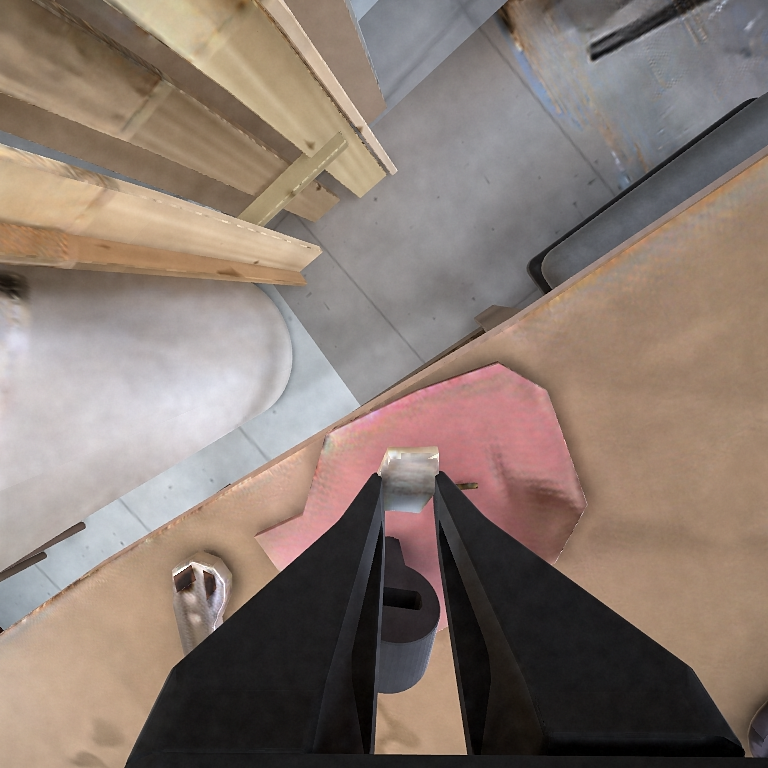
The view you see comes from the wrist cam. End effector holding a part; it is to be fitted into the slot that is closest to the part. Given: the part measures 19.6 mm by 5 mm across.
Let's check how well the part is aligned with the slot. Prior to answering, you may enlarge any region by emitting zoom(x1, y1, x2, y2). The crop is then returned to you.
zoom(200, 360, 550, 710)
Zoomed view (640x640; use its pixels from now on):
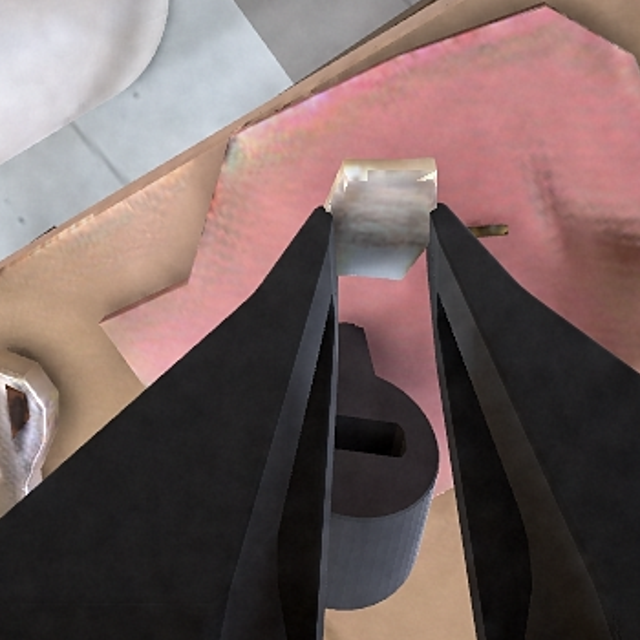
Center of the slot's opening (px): [351, 433]
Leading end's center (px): [367, 269]
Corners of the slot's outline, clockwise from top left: [297, 409], [404, 424], [407, 459], [294, 443]
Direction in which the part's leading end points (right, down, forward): [-0.13, 0.83, 0.55]
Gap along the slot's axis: 4.4 cm
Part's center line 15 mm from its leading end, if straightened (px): [382, 195]
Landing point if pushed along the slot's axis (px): [329, 464]
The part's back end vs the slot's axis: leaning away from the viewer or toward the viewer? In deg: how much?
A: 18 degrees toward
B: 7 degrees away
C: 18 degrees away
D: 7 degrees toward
A
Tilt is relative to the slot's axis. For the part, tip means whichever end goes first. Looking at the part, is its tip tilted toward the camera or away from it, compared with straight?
away
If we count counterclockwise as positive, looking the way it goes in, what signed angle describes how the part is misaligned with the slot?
4°
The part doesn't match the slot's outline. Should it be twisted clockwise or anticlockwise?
clockwise
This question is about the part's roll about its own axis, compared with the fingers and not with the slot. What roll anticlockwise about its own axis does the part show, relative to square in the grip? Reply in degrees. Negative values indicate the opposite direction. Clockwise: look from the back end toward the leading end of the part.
1
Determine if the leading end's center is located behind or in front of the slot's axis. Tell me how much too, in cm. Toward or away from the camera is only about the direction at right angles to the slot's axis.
In front, 0.9 cm
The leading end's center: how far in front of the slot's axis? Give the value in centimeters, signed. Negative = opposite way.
0.9
